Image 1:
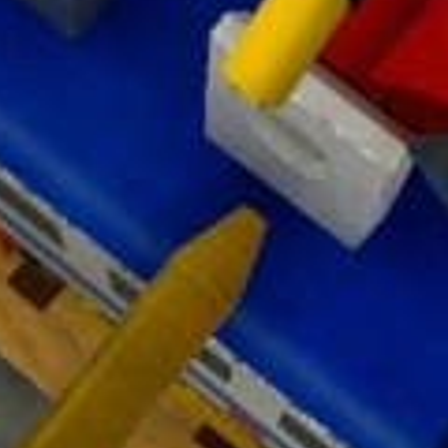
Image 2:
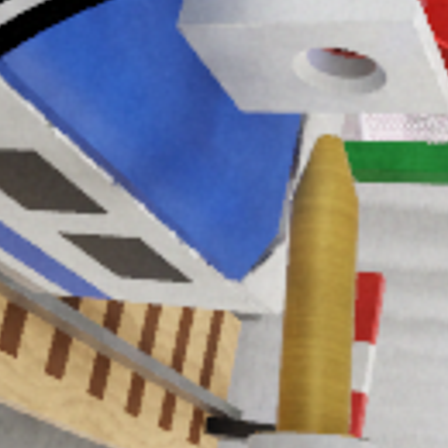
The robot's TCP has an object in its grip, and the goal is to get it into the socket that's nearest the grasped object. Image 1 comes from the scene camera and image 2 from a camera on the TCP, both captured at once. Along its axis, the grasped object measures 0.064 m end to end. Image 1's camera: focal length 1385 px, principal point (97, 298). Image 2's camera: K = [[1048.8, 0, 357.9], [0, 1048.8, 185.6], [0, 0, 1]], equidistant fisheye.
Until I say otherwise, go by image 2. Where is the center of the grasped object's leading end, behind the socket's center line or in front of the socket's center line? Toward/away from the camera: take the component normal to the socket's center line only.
behind
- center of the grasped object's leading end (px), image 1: (254, 217)
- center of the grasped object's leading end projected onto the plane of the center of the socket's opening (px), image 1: (306, 156)
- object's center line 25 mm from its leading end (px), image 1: (101, 407)
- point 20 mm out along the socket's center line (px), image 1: (164, 291)
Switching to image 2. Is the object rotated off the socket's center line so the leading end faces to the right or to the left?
left
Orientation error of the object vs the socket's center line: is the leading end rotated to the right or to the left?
left
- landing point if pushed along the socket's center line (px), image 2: (341, 79)
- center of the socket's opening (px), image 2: (340, 70)
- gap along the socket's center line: 8.3 mm
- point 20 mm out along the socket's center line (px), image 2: (308, 225)
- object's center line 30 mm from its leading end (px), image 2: (314, 391)
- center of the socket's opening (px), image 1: (290, 142)
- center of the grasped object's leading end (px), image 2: (328, 140)
